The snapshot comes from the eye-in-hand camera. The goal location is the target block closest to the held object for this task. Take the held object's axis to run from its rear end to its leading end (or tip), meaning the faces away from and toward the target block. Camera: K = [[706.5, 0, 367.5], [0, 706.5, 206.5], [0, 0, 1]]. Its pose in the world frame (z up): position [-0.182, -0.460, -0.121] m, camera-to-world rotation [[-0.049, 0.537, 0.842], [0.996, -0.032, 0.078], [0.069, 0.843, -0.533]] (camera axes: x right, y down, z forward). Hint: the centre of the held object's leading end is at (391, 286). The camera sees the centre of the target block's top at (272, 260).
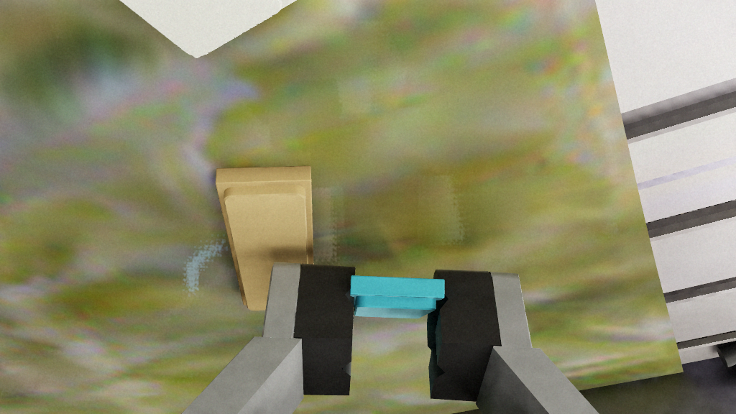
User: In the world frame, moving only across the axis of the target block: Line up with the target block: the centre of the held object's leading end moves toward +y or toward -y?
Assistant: -y
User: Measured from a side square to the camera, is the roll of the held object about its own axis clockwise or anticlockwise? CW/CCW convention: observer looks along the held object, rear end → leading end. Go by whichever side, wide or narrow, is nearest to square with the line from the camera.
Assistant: Clockwise
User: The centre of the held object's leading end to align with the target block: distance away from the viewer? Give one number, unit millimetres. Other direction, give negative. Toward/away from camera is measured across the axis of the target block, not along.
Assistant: -0.3
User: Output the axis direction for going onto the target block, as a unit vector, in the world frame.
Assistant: [0.00, 0.00, -1.00]
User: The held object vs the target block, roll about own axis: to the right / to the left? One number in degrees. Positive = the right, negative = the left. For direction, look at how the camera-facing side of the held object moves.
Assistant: -1
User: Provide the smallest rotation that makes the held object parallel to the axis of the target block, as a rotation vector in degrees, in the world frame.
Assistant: [-5, -21, 0]
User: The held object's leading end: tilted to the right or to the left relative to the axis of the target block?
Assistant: Right
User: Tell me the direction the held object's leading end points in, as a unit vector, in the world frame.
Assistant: [-0.35, 0.09, -0.93]
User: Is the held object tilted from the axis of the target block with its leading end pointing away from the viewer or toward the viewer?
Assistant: Toward
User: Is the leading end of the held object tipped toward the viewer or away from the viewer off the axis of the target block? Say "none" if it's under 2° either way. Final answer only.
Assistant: Toward
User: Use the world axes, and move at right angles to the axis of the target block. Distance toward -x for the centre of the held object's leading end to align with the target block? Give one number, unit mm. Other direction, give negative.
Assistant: -0.3
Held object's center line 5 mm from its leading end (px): (391, 312)
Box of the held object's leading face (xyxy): [349, 275, 444, 294]
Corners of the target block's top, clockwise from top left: (220, 196), (305, 193), (311, 308), (247, 311)
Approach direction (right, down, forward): [-0.07, -0.84, 0.53]
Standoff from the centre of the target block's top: 6.6 mm
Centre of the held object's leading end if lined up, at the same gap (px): (272, 291)
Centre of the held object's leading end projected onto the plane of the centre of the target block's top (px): (388, 255)
